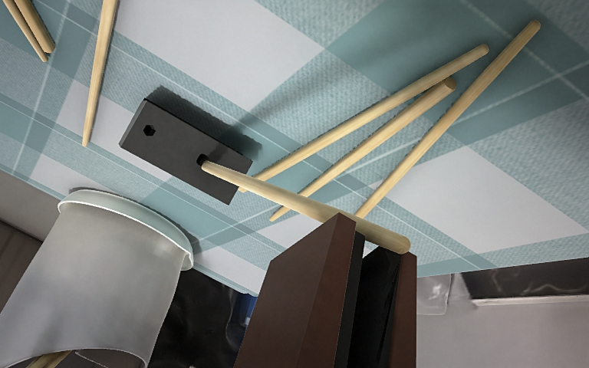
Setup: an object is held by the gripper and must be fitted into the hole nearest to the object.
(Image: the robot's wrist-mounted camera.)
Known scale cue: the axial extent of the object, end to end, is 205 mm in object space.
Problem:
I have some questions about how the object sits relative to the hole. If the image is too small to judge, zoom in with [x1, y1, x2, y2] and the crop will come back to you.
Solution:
[160, 120, 260, 220]
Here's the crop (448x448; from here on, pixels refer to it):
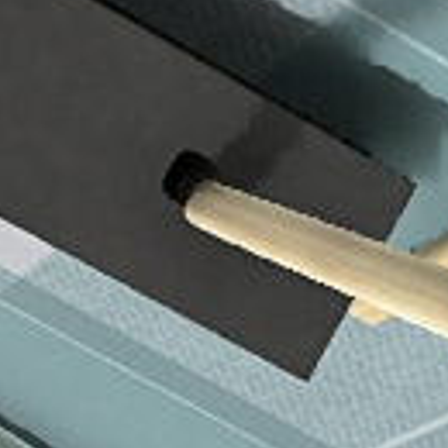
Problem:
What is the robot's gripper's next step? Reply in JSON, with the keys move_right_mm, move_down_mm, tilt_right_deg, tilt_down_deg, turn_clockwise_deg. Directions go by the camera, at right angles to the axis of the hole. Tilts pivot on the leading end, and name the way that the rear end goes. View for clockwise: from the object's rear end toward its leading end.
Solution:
{"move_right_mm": -1.3, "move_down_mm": -2.6, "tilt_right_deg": -1, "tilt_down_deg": 2, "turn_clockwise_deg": 0}
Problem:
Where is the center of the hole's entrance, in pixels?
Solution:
(193, 180)
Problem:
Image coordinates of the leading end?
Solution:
(210, 206)
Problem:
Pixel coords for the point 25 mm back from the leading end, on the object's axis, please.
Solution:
(254, 224)
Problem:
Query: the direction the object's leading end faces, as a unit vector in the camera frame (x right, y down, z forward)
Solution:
[-0.31, -0.10, 0.95]
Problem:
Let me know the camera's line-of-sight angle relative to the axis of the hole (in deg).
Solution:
10.6
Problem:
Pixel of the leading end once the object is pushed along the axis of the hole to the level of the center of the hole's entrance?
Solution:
(206, 204)
